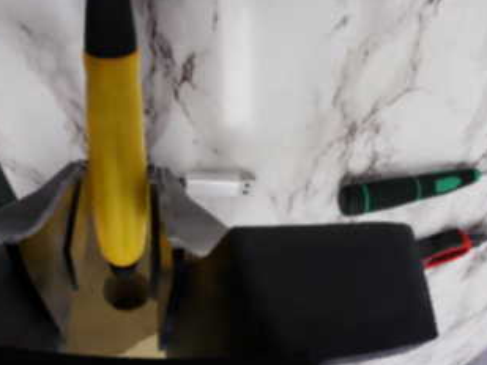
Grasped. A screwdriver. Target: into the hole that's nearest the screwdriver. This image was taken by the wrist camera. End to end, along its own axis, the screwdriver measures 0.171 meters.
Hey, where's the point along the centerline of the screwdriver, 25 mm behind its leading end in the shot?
(121, 234)

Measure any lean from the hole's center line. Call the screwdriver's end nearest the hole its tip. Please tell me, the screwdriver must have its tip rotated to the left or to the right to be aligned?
To the right.

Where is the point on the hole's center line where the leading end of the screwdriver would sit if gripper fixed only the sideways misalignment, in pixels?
(124, 271)

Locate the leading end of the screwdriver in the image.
(123, 271)

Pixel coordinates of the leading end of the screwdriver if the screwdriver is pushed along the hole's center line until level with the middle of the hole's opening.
(126, 288)

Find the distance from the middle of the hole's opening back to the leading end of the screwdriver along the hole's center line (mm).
17

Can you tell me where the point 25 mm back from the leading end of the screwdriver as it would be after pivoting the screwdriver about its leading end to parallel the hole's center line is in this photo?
(119, 239)

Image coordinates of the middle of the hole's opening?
(126, 289)

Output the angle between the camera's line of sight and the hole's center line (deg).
28

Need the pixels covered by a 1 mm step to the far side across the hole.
1.8

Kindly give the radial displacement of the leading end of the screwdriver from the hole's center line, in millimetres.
0
